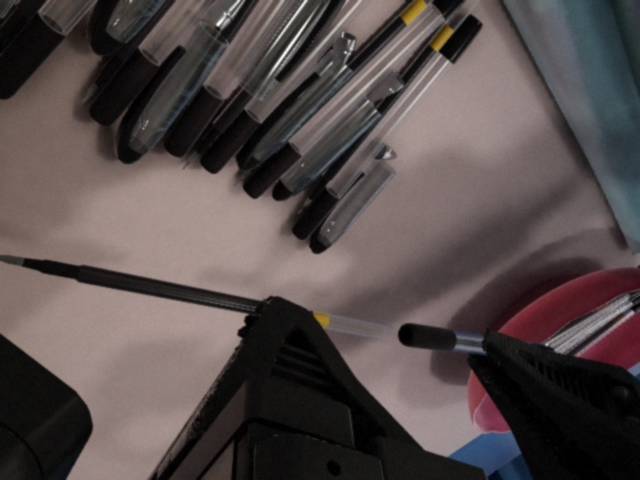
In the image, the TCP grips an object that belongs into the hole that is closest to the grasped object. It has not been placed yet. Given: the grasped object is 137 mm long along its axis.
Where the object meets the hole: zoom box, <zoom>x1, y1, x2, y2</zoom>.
<zoom>320, 290, 440, 410</zoom>
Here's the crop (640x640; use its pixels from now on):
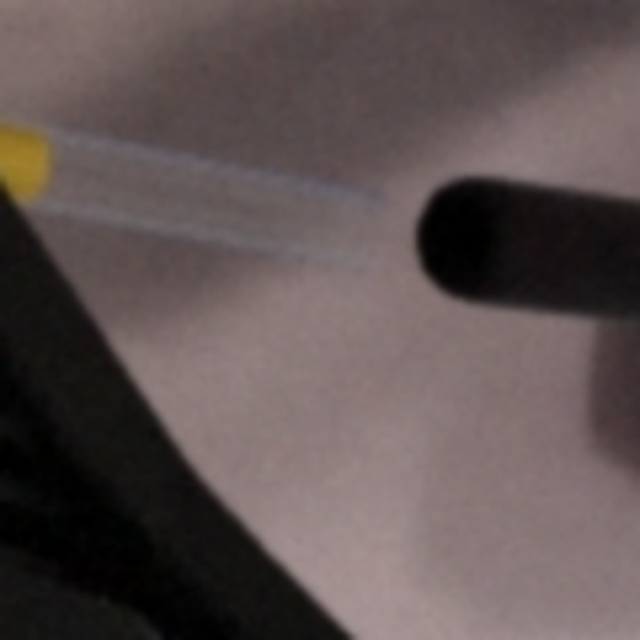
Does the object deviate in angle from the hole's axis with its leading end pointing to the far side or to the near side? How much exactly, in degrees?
near side, 5.0°
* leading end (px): (374, 232)
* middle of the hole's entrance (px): (458, 237)
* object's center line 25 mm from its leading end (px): (99, 179)
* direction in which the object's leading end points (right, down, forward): [0.81, 0.24, 0.54]
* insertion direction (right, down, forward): [0.76, 0.22, 0.61]
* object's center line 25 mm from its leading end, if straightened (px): (118, 190)
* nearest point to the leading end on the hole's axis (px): (378, 223)
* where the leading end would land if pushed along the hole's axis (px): (454, 246)
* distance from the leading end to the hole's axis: 1 mm
